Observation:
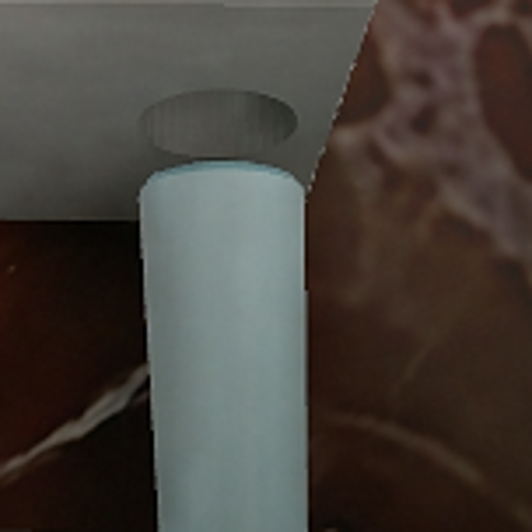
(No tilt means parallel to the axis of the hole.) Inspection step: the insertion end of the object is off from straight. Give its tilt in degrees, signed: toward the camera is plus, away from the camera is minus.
6°

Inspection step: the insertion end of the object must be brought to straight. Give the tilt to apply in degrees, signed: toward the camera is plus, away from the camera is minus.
-6°

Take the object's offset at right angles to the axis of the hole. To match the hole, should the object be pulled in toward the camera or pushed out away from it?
Pushed out

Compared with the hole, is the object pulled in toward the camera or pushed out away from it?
Pulled in

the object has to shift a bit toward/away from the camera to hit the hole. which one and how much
away, 6.0 mm
